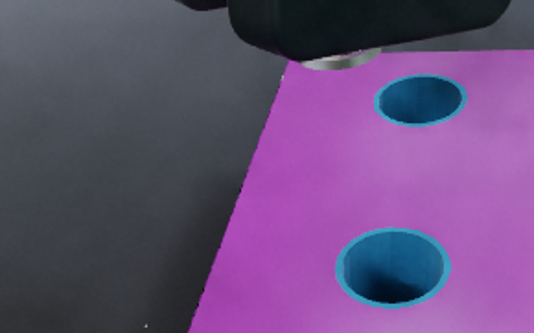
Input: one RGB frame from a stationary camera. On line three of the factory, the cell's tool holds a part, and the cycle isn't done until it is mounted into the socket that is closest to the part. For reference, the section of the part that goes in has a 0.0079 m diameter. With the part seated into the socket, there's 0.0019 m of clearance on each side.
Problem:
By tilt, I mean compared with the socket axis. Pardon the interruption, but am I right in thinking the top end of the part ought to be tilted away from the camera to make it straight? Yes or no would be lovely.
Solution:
No
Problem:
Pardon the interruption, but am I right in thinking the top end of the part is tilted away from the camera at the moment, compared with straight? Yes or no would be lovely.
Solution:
Yes
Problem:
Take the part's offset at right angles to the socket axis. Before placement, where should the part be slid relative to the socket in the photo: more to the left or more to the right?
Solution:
It should be slid more to the right.
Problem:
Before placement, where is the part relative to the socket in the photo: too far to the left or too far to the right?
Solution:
It's too far to the left.
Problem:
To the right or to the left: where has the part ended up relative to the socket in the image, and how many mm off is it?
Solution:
To the left, 4.9 mm
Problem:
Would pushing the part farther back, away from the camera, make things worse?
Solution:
Yes
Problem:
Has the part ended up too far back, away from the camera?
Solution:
Yes
